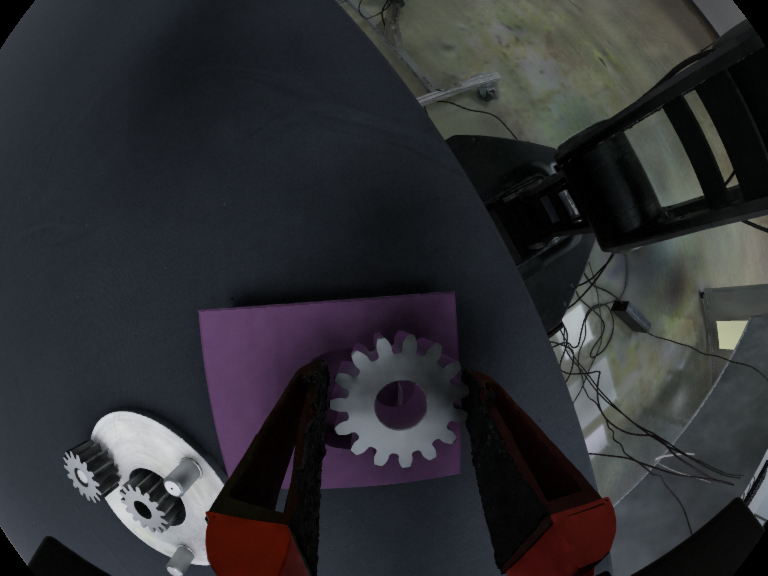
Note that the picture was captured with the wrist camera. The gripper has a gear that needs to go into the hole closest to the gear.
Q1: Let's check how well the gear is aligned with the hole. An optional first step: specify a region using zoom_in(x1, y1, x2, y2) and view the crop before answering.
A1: zoom_in(240, 250, 540, 550)
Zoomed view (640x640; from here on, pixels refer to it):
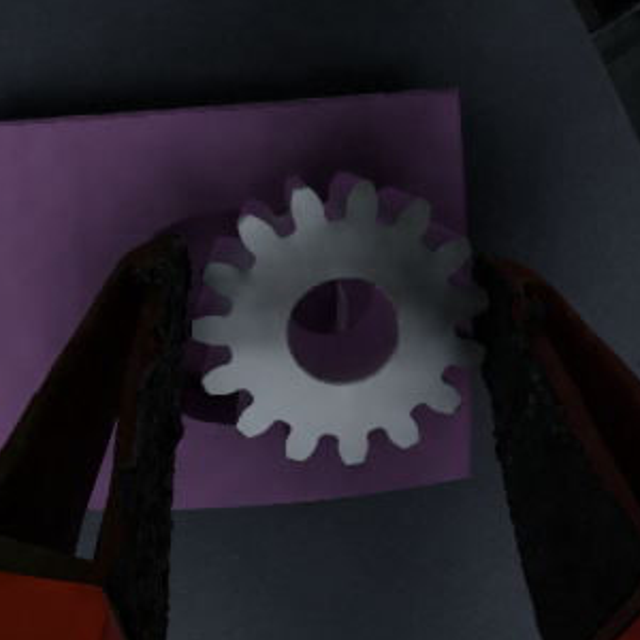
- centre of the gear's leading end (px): (327, 292)
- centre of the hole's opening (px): (230, 323)
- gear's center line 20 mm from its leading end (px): (340, 323)
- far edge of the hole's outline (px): (244, 425)
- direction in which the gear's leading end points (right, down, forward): [-0.07, 0.09, 0.99]
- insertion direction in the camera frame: [-0.08, 0.03, 1.00]
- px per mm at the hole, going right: 5.0
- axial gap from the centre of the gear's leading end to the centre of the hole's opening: 16 mm
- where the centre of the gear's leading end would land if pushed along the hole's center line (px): (318, 269)
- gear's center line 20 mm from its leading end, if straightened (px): (342, 331)

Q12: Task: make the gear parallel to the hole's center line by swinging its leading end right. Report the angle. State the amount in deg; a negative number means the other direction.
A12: 0

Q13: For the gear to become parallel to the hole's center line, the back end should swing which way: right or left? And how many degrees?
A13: 0 deg

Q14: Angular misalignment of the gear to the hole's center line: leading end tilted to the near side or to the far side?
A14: far side

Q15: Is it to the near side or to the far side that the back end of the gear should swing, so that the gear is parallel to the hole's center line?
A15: far side

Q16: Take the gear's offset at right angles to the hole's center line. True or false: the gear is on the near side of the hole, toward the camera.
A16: True
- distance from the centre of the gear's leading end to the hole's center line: 21 mm
